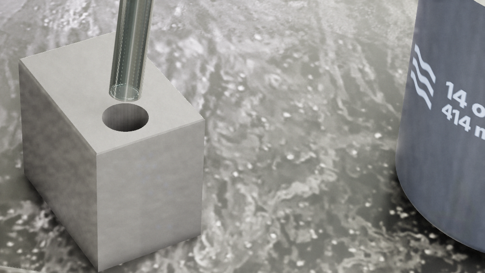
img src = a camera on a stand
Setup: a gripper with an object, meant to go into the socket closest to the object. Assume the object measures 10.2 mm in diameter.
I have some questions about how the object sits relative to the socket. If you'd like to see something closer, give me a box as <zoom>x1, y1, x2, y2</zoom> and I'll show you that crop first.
<zoom>40, 10, 220, 190</zoom>
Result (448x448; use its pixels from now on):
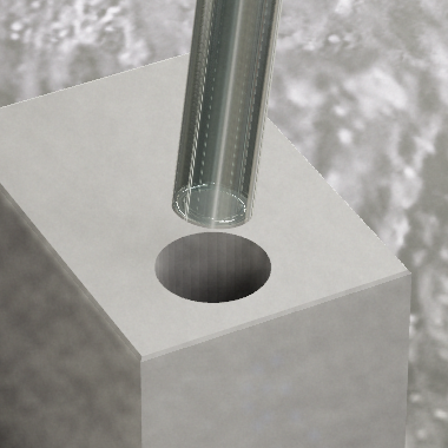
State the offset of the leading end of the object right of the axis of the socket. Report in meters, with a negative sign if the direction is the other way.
0.000
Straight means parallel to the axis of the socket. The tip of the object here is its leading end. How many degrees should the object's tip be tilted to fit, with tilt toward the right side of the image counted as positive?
6.3°
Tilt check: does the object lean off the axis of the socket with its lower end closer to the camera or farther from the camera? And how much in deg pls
Closer, 5.3 deg
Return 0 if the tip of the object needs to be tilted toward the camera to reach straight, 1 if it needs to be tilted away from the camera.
1
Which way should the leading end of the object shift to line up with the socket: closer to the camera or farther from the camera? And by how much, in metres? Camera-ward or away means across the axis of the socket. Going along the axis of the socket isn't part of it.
Closer, 0.004 m
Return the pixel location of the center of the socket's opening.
(213, 267)
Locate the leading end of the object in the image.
(212, 207)
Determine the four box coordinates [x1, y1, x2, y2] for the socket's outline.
[154, 231, 271, 302]
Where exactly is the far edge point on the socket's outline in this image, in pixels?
(212, 231)
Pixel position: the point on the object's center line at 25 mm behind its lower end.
(235, 28)
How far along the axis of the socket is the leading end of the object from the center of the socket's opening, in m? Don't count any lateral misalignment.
0.006 m
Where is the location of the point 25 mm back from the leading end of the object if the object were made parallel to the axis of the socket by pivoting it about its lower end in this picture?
(212, 37)
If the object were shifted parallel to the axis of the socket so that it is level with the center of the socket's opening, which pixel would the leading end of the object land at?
(212, 248)
